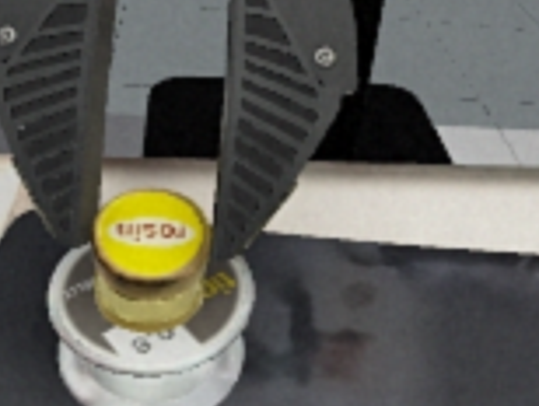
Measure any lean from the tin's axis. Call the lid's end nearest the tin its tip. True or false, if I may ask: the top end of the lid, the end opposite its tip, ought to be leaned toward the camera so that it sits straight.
False
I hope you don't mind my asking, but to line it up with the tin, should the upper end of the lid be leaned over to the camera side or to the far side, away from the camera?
Far side
